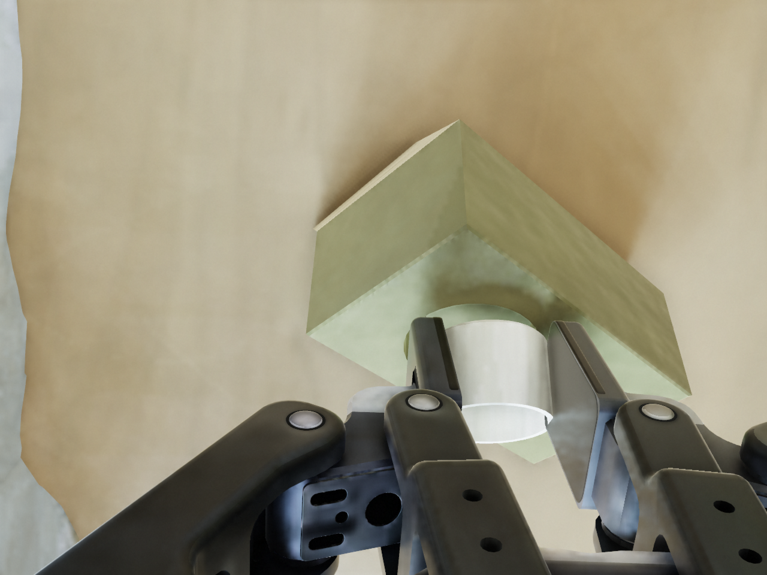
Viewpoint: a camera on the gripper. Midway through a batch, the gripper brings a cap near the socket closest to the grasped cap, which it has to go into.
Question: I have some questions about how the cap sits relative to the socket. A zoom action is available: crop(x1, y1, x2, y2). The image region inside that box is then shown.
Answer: crop(370, 200, 650, 480)
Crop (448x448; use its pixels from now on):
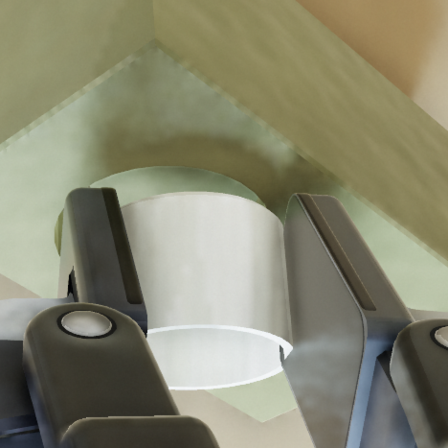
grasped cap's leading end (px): (187, 229)
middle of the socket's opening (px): (162, 235)
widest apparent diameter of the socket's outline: 217 px
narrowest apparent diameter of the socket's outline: 131 px
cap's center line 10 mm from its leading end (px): (191, 298)
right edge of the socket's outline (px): (272, 229)
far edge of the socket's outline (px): (167, 297)
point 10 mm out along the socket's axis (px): (165, 292)
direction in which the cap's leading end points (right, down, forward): [0.01, -0.88, 0.48]
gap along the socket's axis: 6.5 mm
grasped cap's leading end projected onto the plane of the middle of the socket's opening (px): (184, 192)
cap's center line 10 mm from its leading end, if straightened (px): (192, 290)
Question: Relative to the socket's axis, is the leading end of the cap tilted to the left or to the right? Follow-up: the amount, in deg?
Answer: right, 1 degree
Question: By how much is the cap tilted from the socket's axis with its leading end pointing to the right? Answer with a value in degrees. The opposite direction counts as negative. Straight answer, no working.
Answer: +1
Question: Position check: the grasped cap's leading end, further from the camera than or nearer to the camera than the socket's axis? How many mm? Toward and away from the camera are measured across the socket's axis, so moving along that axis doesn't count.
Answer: nearer, 9.7 mm
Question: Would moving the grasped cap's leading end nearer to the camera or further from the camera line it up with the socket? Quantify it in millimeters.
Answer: further, 9.7 mm
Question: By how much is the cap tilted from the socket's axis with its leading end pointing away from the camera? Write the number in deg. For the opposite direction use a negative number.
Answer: -13
